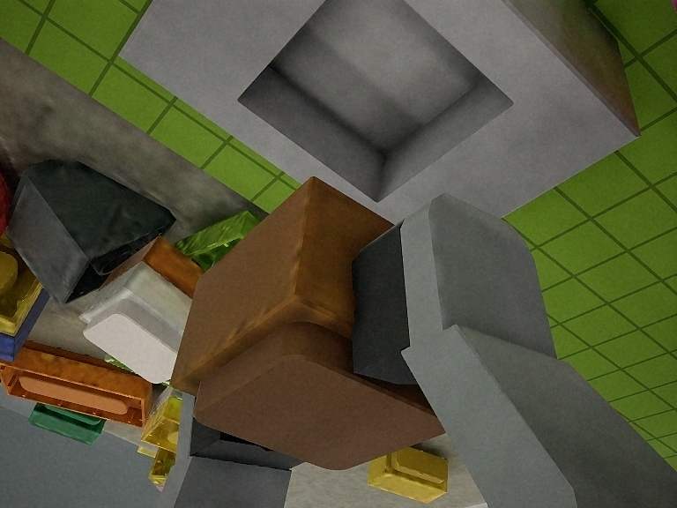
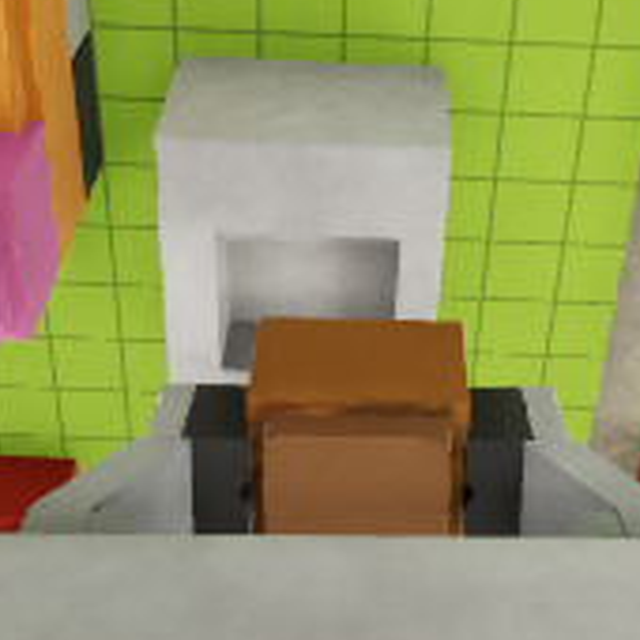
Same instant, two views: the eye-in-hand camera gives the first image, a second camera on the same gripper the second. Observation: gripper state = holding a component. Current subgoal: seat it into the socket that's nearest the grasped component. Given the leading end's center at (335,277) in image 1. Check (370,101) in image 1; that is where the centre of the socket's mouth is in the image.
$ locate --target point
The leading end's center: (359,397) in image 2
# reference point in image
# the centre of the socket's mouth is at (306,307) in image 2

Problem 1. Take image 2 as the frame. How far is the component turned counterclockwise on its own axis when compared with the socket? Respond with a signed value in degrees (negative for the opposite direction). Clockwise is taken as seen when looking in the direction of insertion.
1

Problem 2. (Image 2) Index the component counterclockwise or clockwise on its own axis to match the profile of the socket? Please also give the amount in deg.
Clockwise, 1°
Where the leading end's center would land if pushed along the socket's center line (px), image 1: (359,156)
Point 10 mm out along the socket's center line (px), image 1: (362,138)
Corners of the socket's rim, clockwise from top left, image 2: (214,231), (400,239), (391,377), (219,370)
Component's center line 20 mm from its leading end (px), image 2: (356,491)
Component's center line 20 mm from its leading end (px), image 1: (322,396)

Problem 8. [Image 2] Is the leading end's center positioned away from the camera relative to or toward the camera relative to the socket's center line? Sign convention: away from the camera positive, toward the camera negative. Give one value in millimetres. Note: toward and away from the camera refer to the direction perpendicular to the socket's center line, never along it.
-6.9

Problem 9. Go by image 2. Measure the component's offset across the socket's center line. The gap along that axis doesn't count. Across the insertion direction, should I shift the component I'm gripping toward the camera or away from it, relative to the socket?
I should shift it away from the camera.

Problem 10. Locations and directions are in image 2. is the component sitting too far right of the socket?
yes

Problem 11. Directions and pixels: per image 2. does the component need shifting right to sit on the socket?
no

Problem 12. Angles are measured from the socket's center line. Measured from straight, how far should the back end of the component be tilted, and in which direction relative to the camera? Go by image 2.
5°, away from the camera

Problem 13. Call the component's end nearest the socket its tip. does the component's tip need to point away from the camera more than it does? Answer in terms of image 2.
no
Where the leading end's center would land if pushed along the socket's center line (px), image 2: (363,281)

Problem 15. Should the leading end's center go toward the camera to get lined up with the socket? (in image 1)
Yes

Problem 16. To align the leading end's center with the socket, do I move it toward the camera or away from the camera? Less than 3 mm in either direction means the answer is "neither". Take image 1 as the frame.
Toward

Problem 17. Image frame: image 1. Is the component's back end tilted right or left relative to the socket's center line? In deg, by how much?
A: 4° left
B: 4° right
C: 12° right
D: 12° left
B

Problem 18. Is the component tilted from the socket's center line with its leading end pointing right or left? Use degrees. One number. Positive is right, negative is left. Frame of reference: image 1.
-4
